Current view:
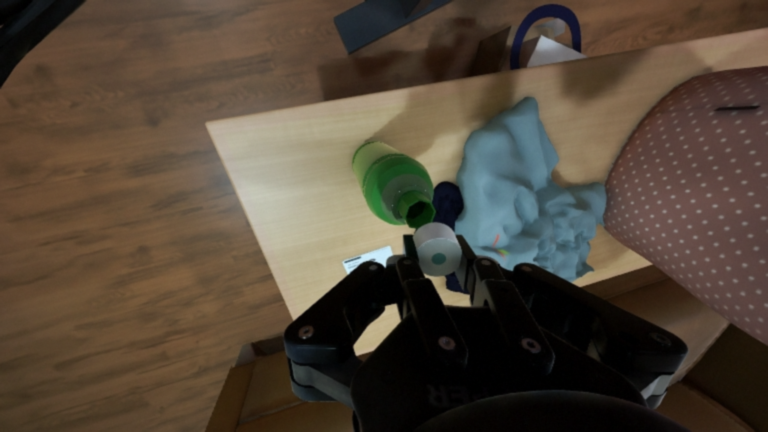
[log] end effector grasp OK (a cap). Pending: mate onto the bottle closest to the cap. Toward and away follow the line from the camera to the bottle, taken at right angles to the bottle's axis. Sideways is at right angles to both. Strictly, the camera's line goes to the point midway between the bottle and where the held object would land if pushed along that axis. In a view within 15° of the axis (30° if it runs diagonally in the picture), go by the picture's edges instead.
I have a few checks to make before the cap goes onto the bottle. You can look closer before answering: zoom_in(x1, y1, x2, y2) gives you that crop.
zoom_in(380, 180, 480, 280)
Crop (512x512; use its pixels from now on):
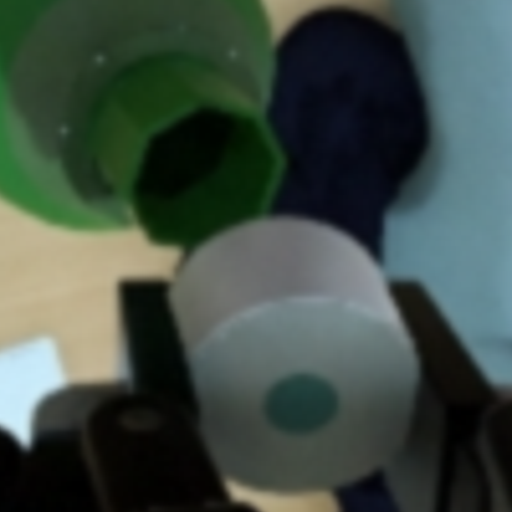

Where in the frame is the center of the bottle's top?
(205,177)

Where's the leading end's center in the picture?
(273,310)

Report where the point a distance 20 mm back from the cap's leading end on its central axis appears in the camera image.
(299,401)

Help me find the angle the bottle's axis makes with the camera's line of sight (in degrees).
31°

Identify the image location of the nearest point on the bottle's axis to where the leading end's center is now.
(246,223)

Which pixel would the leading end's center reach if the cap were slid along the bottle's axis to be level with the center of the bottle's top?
(231,259)

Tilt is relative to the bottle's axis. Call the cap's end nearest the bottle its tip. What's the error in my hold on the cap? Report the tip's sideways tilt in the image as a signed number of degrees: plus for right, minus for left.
13°

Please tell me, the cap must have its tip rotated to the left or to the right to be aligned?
To the left.

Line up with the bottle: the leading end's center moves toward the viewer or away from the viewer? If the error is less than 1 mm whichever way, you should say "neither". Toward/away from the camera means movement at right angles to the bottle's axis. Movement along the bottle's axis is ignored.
toward

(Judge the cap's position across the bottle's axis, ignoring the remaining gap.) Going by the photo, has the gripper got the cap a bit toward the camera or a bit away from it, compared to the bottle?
A bit away from the camera, 14 mm.
